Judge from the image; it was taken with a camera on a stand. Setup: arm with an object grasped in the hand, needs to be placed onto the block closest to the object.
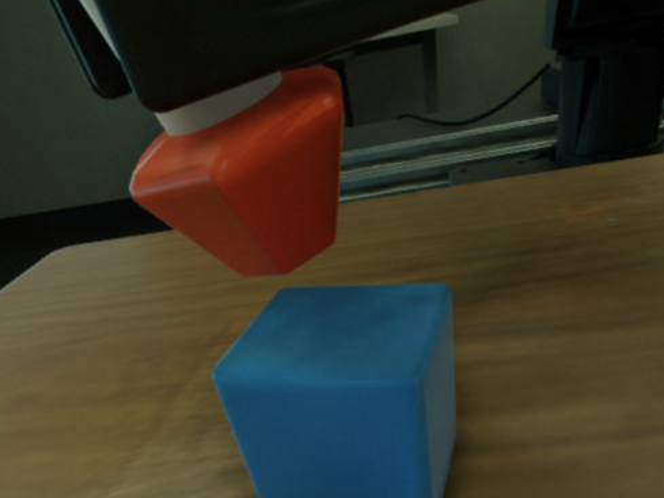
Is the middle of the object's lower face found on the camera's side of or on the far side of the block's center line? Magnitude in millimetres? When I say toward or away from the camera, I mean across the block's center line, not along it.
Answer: 2 mm to the far side

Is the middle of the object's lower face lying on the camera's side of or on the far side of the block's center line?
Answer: far side

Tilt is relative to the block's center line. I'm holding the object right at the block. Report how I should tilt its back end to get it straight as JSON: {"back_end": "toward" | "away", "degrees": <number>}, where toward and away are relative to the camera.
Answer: {"back_end": "away", "degrees": 6}

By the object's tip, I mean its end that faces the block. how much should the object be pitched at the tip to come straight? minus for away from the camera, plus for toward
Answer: +6°
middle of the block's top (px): [335, 322]
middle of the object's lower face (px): [289, 248]
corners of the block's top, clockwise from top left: [278, 284], [453, 278], [417, 376], [200, 371]
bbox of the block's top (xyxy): [200, 278, 453, 376]
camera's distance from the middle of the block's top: 8.2 cm
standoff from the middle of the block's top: 11 mm
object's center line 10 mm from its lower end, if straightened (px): [271, 167]
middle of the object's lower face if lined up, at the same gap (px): [320, 246]
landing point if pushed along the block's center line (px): [306, 322]
